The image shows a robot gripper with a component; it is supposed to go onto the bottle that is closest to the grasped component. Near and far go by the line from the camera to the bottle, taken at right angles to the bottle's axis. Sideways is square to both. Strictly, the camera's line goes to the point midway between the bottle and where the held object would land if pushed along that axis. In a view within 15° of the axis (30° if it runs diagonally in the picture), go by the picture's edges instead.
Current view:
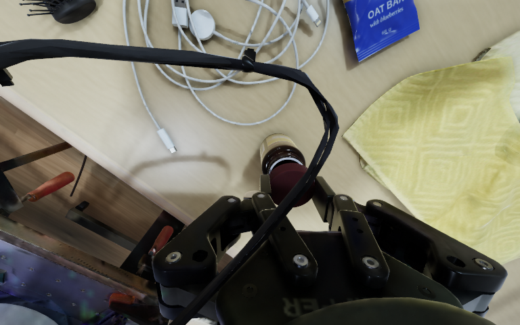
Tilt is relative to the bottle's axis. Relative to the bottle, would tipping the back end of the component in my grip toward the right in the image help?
Yes
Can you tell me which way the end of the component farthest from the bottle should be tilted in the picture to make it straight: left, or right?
Right
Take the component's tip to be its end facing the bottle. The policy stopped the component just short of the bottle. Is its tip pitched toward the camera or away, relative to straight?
Its tip is pitched toward the camera.
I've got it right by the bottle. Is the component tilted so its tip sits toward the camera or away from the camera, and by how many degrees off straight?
Tip toward the camera, 10.2°
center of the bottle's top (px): (287,175)
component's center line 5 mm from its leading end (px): (290,186)
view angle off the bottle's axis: 25.6°
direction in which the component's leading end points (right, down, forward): [0.00, -0.53, 0.85]
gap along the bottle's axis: 15 mm
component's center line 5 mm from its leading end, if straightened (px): (290,185)
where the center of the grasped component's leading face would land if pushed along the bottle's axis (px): (287,175)
